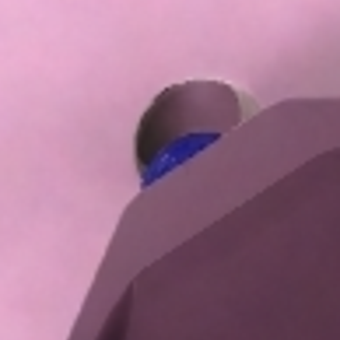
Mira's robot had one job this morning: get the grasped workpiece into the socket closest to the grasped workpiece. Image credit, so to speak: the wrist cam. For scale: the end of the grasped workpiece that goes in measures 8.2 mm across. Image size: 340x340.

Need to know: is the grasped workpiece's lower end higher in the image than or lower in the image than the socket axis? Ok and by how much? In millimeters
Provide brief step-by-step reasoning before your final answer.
Leading end at (201, 191), socket at (202, 146)
Gap along the axis ≈ 7.3 mm
Pushed straight in, it lands at (188, 171)
Its miss has a component of 25.1 px down in the image
Scale that way ≈ 14.69 px/mm
Offset = 25.1 / 14.69 = 1.7 mm
Answer: Lower, 1.7 mm

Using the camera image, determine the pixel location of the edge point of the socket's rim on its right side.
(268, 144)

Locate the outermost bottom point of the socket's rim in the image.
(202, 212)

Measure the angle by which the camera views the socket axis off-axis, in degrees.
11°

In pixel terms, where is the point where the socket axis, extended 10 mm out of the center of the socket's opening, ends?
(222, 171)

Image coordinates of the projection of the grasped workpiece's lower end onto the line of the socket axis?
(216, 163)
